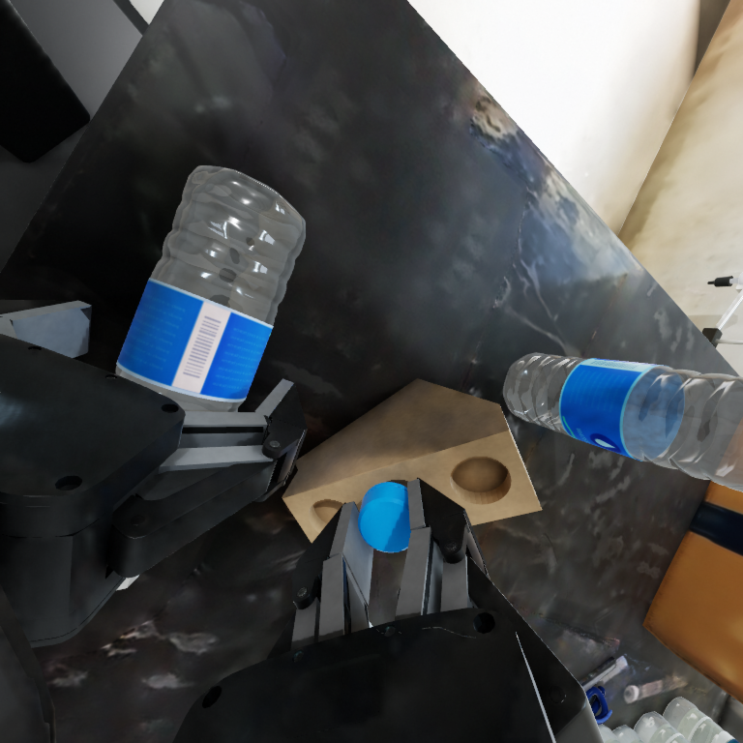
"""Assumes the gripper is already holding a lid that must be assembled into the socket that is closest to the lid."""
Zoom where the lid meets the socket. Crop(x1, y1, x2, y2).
crop(320, 430, 440, 550)
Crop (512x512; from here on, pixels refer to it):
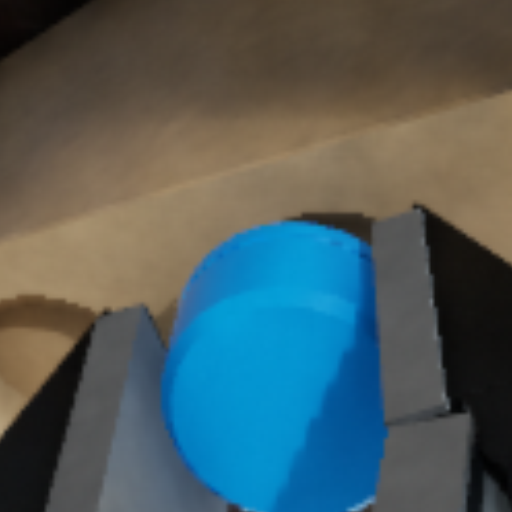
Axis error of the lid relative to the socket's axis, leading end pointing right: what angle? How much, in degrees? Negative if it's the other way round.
-2
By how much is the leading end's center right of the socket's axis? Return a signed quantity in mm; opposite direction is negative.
-5.1
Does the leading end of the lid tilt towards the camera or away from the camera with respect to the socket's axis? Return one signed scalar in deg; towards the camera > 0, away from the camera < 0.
-10
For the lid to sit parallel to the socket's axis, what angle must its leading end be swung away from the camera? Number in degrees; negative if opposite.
-10
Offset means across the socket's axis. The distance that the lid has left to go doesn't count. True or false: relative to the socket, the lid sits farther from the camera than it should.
False
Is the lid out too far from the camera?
No
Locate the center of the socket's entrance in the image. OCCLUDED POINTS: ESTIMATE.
(344, 306)
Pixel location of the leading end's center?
(298, 332)
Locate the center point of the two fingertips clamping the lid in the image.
(298, 361)
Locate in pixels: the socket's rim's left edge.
(229, 283)
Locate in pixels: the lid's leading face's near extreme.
(314, 221)
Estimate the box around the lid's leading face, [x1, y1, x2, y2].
[177, 220, 423, 441]
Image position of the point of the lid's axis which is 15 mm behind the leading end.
(290, 411)
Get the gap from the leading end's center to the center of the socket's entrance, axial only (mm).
14.0 mm
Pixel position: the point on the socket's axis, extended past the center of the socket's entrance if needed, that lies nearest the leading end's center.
(333, 386)
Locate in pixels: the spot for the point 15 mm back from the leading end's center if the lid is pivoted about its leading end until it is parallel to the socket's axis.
(281, 429)
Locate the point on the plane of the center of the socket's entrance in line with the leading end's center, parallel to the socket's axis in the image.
(312, 255)
